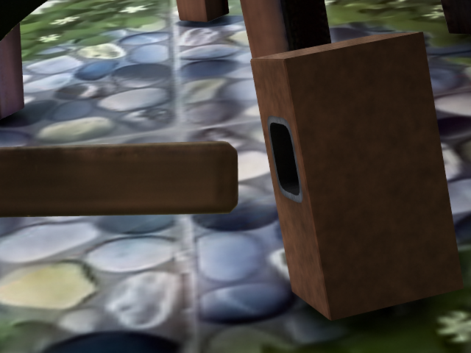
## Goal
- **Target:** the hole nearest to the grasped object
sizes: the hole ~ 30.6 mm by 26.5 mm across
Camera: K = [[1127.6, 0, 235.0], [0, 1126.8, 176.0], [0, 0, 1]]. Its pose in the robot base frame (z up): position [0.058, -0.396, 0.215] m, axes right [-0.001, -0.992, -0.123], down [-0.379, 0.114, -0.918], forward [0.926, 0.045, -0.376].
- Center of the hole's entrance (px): (284, 158)
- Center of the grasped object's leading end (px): (233, 176)
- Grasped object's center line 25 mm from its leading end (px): (165, 177)
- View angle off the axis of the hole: 76 deg
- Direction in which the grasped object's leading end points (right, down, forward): [0.99, -0.01, 0.14]
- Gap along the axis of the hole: 21 mm
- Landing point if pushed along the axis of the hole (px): (287, 165)
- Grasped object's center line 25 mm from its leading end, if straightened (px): (167, 190)
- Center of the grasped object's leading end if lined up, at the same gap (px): (230, 169)

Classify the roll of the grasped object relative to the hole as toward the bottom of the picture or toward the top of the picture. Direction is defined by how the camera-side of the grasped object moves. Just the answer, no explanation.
Up

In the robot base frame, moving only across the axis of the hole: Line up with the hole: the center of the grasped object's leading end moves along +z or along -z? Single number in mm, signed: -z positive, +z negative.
-2

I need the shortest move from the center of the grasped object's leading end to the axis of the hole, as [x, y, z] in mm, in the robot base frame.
[3.1, 0.8, 1.5]

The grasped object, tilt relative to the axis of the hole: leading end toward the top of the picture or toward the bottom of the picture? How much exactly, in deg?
11 deg down

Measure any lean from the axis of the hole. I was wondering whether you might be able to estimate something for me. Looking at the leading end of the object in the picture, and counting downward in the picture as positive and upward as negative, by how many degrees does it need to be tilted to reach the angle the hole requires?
-11°

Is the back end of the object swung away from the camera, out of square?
Yes

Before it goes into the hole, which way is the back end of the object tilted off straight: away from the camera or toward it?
The back end is tilted 3° away from the camera.

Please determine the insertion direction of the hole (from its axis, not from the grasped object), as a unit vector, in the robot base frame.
[0.25, -0.97, 0.00]
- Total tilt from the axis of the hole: 12 deg
